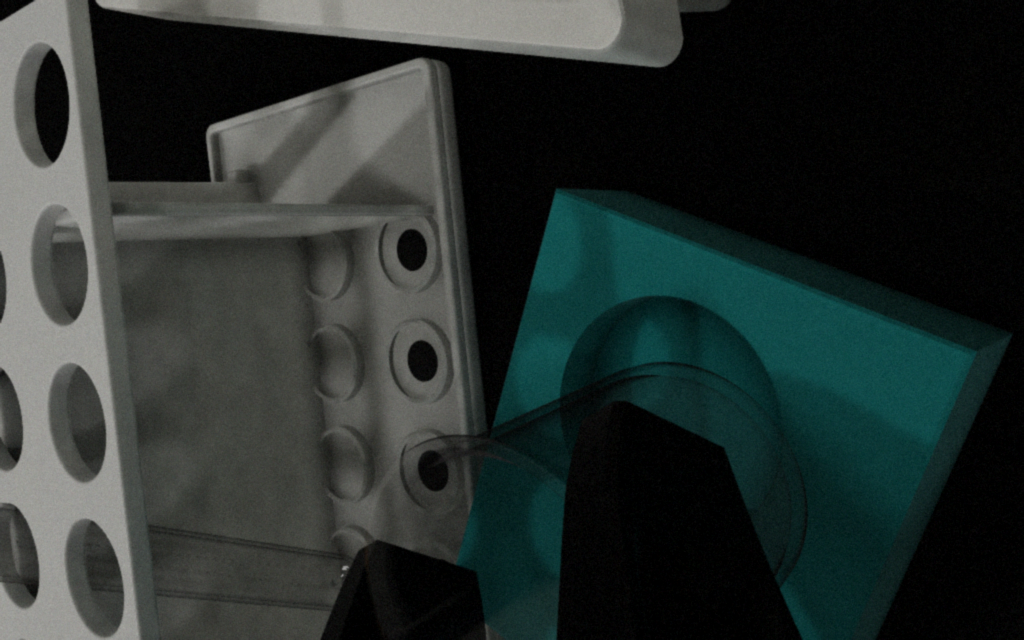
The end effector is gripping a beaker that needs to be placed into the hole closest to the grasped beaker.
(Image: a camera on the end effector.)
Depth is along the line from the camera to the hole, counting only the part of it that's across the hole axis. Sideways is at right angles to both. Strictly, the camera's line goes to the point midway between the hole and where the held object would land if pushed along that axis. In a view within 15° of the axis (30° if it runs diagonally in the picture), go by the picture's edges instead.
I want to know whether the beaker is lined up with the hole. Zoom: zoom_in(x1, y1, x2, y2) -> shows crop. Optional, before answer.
zoom_in(454, 70, 1024, 640)
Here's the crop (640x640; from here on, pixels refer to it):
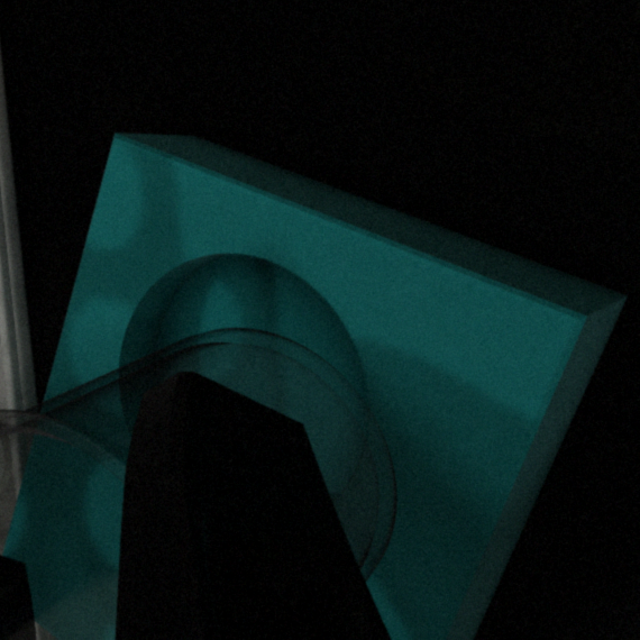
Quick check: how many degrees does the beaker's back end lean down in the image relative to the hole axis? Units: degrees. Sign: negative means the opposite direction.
5
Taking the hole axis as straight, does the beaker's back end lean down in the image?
yes
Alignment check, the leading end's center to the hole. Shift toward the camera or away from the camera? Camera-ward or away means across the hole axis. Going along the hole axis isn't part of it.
away
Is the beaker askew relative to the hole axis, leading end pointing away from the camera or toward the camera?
toward
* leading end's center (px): (261, 463)
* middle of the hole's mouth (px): (233, 394)
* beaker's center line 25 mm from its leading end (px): (177, 522)
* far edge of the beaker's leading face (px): (162, 500)
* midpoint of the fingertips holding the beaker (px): (75, 490)
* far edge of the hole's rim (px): (131, 439)
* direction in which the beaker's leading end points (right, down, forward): [0.63, -0.20, 0.75]
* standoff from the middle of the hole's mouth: 5.5 mm
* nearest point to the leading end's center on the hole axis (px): (216, 399)
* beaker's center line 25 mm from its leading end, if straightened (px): (177, 503)
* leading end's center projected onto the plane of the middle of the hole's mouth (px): (277, 456)
